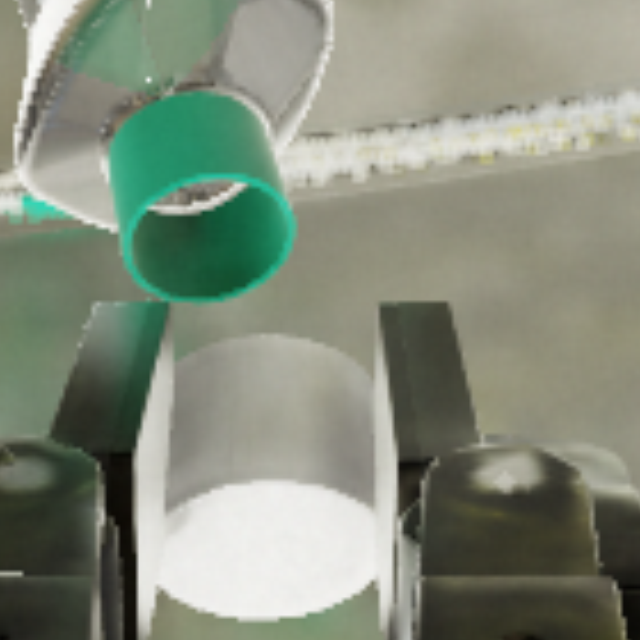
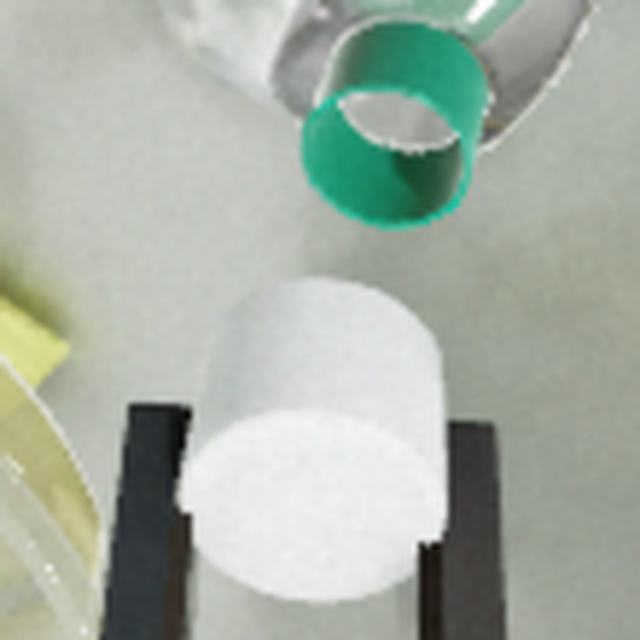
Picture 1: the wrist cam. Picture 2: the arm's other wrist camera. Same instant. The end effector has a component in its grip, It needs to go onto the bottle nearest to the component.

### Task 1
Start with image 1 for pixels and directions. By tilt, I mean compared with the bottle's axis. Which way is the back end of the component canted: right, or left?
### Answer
It's canted left.

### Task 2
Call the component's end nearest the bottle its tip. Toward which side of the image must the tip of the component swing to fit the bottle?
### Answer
Left

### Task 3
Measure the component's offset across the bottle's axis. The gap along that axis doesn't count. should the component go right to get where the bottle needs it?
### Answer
no

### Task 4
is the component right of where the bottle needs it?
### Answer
yes

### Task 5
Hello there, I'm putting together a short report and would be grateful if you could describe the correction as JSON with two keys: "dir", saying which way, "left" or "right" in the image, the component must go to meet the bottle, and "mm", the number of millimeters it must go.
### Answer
{"dir": "left", "mm": 0.9}

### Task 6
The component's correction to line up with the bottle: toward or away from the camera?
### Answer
Away

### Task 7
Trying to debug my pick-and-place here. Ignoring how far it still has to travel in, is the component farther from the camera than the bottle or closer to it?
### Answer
Closer

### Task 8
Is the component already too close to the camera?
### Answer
Yes
